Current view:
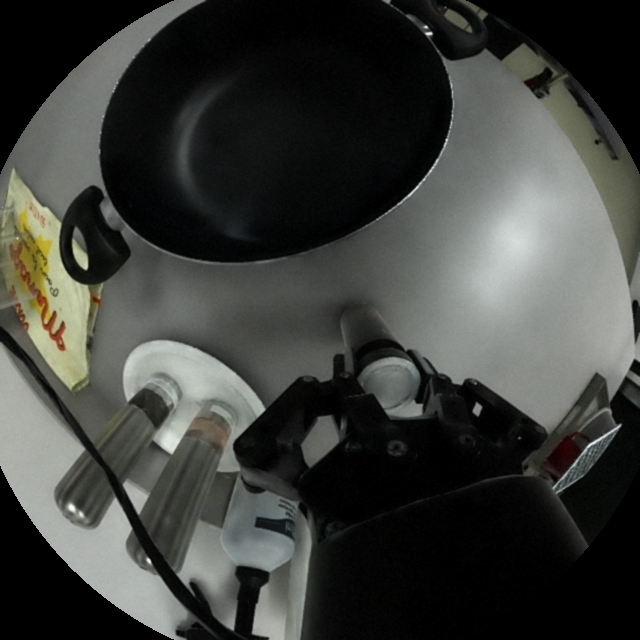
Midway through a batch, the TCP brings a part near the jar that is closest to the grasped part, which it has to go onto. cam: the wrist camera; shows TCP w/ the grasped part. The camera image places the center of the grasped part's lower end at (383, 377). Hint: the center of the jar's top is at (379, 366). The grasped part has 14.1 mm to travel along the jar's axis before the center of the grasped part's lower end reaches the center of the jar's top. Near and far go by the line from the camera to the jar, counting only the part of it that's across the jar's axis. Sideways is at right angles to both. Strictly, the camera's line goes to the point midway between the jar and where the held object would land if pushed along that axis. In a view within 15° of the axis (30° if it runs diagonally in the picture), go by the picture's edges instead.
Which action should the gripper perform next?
It's lined up and straight, so push it straight on.
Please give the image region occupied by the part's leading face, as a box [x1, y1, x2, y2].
[351, 348, 414, 402]
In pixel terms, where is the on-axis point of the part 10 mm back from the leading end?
(387, 385)
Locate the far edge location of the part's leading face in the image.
(393, 399)
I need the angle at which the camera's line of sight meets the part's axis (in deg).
35°
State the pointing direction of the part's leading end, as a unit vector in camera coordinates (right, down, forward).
[0.03, -0.32, 0.95]
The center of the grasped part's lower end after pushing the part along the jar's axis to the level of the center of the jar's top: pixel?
(379, 365)
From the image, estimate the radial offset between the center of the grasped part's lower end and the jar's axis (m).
0.000 m
